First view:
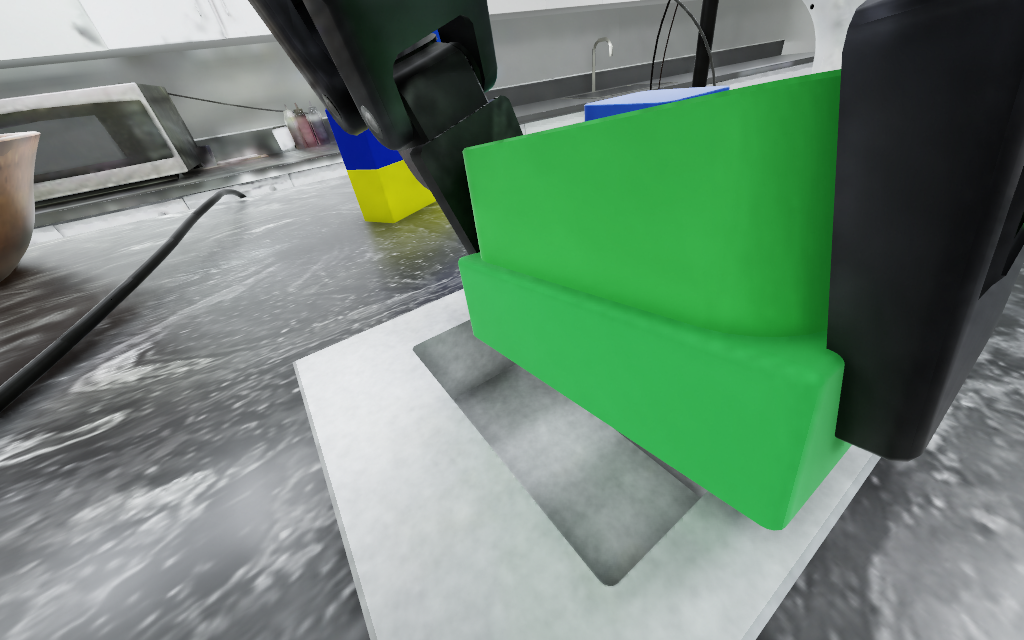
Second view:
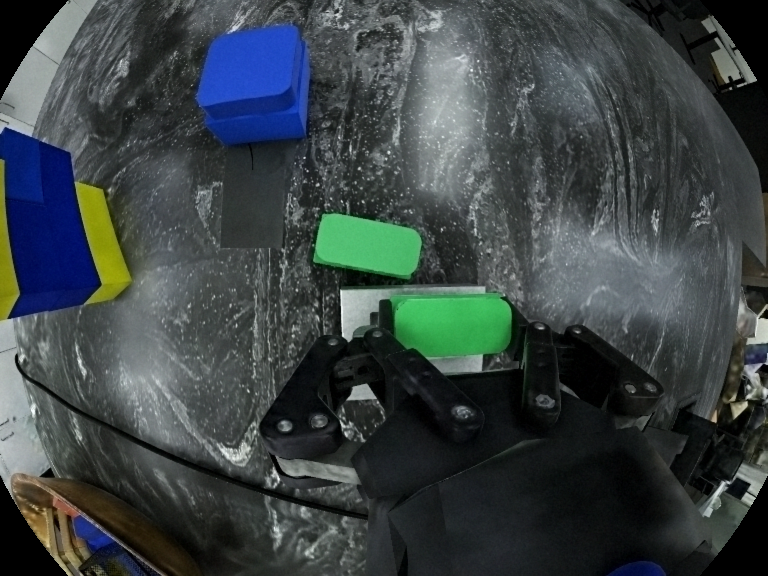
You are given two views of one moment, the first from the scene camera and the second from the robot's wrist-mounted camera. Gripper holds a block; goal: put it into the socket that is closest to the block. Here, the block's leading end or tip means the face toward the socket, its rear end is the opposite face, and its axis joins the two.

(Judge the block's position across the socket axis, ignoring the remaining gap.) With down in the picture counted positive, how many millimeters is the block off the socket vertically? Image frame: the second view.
-11 mm

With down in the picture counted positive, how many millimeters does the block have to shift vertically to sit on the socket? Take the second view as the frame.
11 mm

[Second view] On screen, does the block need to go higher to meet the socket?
No

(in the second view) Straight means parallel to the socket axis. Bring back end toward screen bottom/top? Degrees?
Toward screen bottom, 5°

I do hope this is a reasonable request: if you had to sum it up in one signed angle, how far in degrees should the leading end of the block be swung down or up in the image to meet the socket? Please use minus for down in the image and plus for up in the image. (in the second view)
+5°

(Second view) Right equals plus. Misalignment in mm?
11 mm

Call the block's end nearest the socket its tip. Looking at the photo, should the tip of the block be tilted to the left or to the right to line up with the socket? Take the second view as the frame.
To the left.
